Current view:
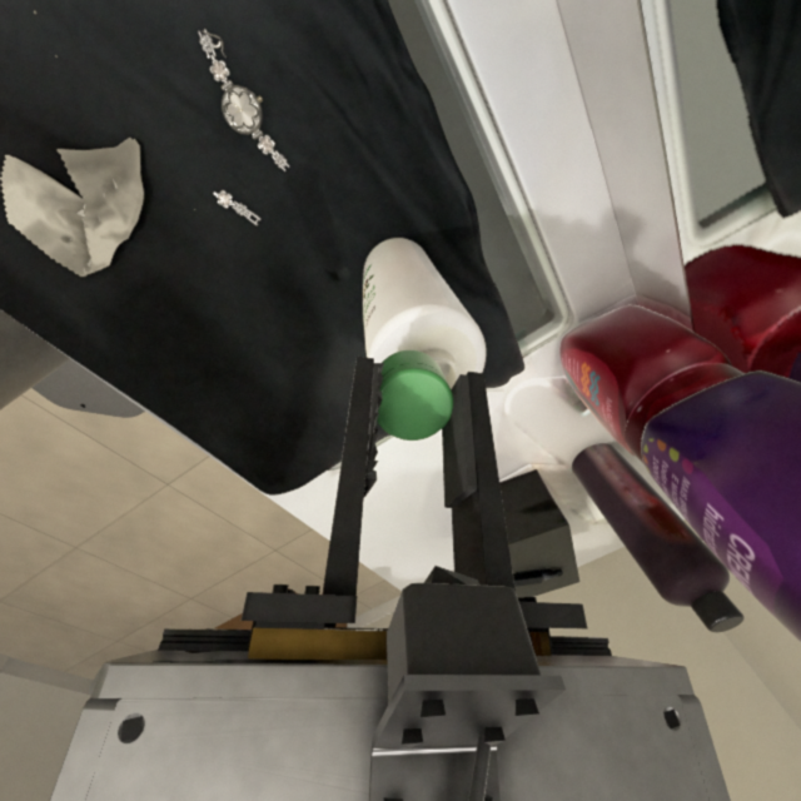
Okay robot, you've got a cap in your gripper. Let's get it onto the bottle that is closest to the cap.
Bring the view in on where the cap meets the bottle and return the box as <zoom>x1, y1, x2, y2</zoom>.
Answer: <zoom>300, 230, 510, 440</zoom>
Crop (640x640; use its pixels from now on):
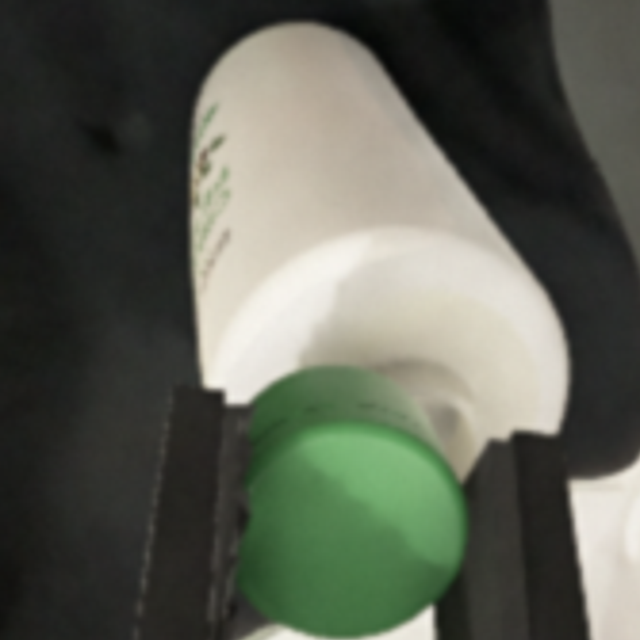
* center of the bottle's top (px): (411,455)
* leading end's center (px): (330,465)
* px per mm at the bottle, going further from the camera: 5.0
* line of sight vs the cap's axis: 23°
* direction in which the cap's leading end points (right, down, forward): [-0.07, -0.42, 0.90]
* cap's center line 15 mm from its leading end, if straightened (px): (345,520)
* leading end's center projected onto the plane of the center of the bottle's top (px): (316,413)
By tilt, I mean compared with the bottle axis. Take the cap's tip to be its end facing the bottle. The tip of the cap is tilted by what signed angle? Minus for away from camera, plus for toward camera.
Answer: -9°
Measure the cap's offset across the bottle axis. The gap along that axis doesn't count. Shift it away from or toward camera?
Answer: Away
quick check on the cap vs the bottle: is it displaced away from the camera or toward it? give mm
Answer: toward the camera, 13 mm
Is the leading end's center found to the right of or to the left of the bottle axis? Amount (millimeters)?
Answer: 13 mm left
